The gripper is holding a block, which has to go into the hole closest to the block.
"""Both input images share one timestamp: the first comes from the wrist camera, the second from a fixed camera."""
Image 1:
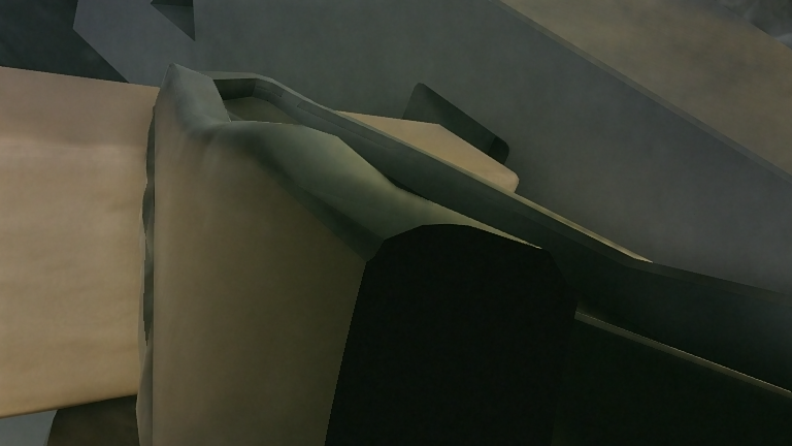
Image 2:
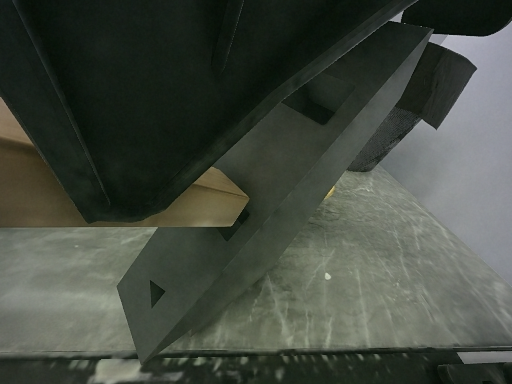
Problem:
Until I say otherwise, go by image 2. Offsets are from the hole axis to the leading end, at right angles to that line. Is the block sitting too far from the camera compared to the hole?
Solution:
No

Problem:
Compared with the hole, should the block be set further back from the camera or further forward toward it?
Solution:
Further back

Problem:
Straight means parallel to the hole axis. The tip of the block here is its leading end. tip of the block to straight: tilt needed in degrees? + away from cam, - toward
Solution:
+7°

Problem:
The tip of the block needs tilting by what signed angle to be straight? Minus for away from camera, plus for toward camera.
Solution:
-7°

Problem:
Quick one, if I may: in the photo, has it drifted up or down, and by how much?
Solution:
Up, 6 mm

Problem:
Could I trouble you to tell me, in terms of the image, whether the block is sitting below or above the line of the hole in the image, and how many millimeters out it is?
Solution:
Above, 6 mm

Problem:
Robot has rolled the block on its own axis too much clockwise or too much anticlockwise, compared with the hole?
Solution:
anticlockwise

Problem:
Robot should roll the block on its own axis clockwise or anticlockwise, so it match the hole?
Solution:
clockwise

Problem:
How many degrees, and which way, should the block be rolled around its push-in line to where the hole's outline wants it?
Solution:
4° clockwise.
